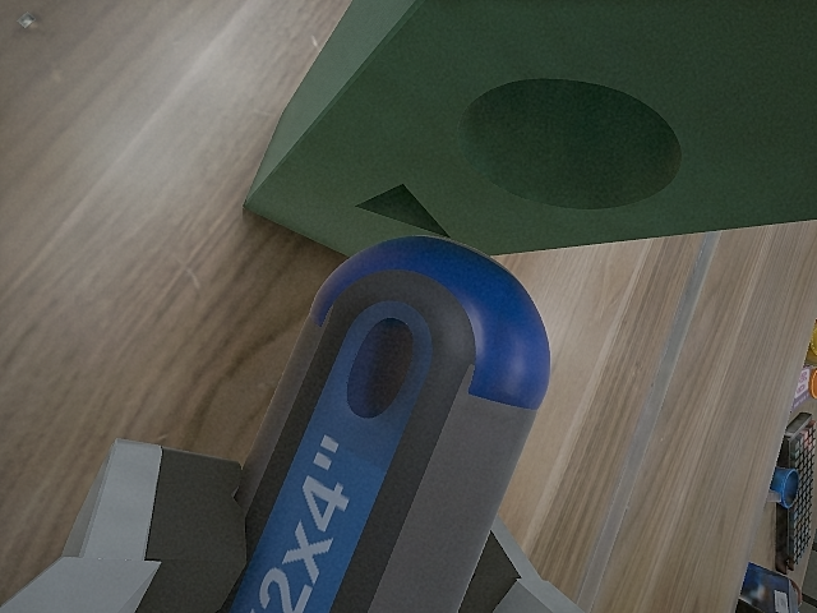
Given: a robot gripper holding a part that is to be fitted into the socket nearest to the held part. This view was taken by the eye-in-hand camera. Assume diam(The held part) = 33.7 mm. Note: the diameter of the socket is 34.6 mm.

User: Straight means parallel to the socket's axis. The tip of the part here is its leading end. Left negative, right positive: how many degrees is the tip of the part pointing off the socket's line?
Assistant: 4°

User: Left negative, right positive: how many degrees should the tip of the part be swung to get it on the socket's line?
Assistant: -4°

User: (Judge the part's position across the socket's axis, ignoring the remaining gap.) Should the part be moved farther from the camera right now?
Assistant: Yes

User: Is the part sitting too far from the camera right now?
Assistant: No

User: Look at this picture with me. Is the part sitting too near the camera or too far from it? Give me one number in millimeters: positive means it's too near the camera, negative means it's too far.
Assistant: +7.2 mm

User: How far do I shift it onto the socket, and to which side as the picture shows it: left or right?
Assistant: 8.9 mm to the right

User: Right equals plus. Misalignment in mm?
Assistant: -8.9 mm

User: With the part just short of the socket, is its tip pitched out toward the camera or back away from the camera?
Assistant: Out toward the camera

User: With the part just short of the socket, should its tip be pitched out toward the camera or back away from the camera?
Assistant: Back away from the camera
